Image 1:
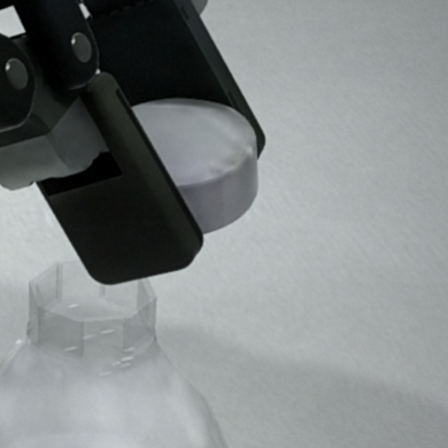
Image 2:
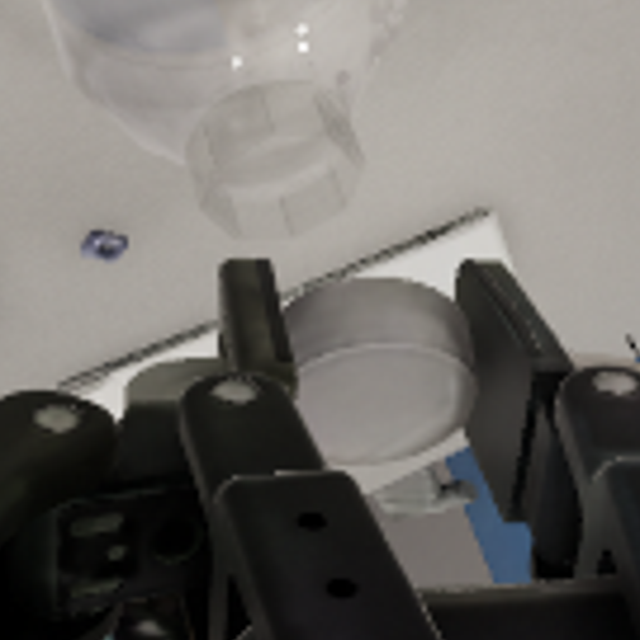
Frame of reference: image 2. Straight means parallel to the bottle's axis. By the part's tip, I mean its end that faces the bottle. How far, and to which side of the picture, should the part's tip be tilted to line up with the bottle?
8° to the left
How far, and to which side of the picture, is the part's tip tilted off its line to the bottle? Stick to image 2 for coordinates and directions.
8° to the right
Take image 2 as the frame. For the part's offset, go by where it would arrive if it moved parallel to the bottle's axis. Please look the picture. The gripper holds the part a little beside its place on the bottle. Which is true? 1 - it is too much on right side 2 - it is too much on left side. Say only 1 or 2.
1
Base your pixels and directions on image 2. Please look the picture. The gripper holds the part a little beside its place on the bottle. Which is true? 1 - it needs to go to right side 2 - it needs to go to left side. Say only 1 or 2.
2
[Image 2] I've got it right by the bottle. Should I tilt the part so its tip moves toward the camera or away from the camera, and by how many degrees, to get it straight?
Tip toward the camera, 6°
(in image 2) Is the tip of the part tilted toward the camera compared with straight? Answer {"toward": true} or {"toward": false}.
{"toward": false}
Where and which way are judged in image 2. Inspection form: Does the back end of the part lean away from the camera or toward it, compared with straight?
The back end leans 6° toward the camera.
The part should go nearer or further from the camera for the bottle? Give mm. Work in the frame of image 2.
Nearer, 14.7 mm.
